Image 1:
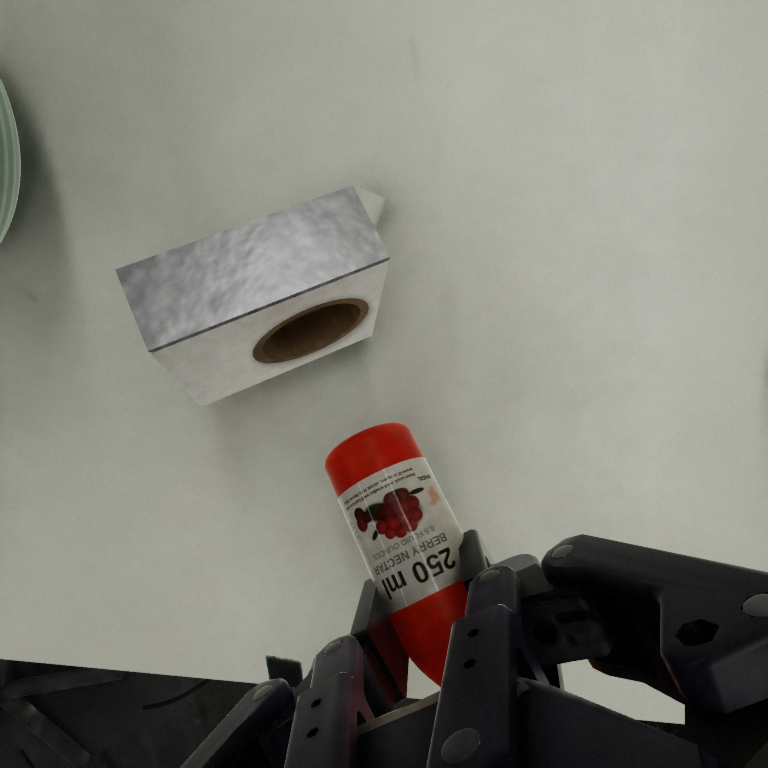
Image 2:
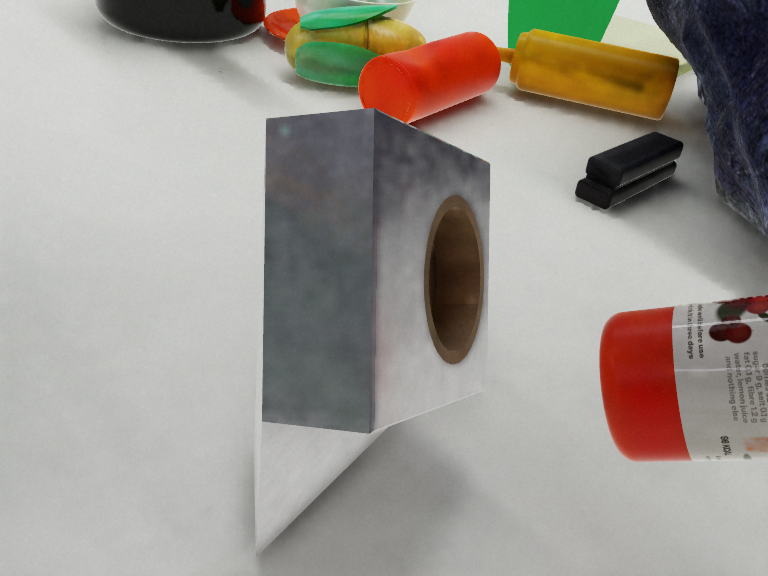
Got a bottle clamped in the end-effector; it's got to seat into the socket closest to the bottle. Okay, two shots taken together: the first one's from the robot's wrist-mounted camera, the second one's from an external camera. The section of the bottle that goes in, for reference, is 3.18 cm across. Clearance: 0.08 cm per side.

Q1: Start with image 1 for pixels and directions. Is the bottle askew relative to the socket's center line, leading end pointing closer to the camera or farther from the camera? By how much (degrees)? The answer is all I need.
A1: 9° farther

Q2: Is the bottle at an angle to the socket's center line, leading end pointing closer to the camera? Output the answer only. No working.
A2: No

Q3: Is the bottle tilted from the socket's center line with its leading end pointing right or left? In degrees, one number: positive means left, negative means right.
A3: 0

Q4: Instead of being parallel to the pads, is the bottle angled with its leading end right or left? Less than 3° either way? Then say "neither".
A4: neither

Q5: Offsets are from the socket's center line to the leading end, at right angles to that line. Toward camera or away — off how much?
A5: 23 mm away from the camera.

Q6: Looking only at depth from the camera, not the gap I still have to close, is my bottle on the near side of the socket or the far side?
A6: It's on the far side.

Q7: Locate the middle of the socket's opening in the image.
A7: (312, 332)

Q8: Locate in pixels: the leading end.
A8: (364, 441)

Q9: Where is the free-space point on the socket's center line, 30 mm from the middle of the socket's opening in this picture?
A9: (352, 418)

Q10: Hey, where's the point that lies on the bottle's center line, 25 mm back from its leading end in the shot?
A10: (395, 508)

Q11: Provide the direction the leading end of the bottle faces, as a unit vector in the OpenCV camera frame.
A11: [-0.42, -0.84, 0.34]

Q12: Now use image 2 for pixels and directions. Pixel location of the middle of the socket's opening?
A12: (456, 279)

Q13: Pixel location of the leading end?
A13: (613, 387)

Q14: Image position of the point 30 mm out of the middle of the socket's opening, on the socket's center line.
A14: (588, 281)

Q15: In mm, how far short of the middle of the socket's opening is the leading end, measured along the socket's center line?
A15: 35 mm

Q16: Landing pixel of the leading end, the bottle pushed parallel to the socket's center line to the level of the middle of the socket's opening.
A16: (460, 376)

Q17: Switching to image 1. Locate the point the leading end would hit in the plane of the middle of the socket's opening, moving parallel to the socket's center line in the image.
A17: (321, 351)
